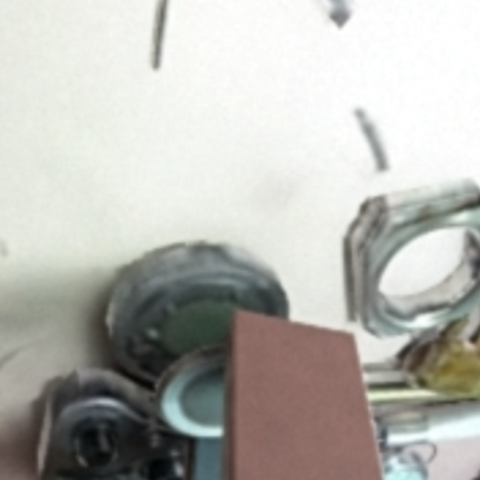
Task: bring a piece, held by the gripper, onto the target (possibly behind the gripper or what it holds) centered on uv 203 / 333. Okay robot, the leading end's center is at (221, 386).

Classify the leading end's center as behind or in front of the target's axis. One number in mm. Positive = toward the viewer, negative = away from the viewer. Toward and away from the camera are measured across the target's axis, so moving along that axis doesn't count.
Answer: -4
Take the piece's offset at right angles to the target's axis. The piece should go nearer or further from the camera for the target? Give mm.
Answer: Nearer, 4 mm.
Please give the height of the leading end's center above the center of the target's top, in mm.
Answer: 9 mm
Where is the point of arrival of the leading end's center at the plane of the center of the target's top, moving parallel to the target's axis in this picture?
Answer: (209, 347)
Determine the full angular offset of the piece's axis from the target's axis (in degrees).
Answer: 2°
